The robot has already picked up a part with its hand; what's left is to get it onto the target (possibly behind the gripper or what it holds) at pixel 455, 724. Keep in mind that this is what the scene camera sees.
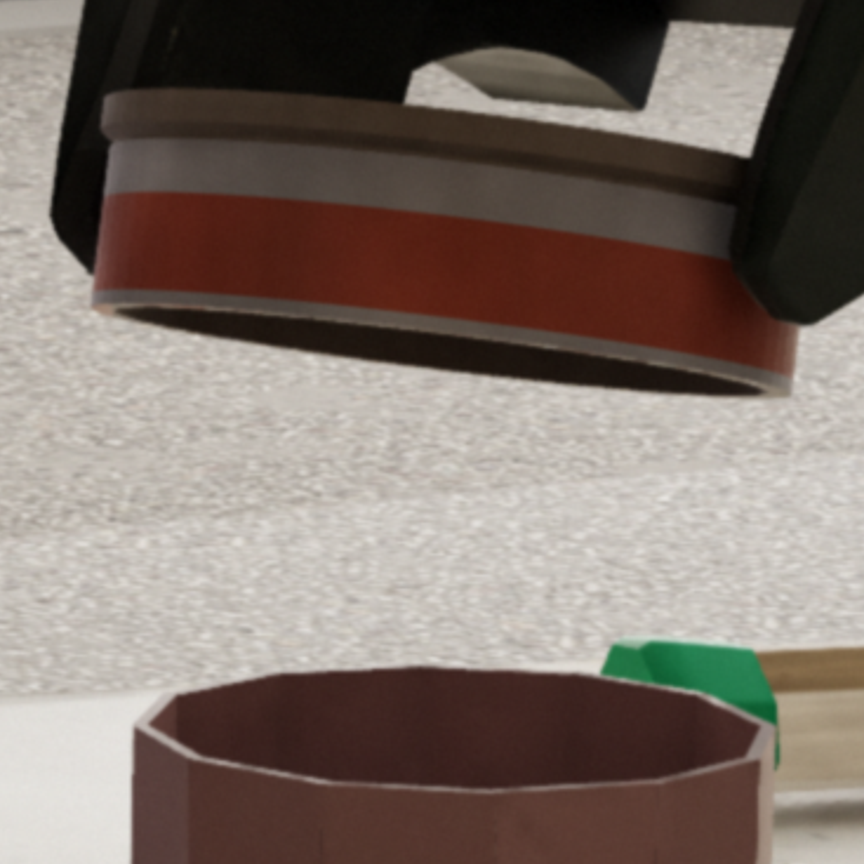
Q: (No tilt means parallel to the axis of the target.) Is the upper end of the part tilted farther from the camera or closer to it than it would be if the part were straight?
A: farther
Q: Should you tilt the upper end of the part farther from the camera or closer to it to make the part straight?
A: closer
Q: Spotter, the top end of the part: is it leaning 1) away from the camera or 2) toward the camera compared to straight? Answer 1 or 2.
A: 1
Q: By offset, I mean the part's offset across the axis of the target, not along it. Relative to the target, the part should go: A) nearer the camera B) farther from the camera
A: A
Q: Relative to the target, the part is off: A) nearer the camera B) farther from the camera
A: B
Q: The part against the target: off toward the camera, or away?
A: away
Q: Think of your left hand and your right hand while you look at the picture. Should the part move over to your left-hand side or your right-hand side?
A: It should move over to the right-hand side.
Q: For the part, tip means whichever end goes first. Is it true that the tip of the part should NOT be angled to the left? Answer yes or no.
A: yes
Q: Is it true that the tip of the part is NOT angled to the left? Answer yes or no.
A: no
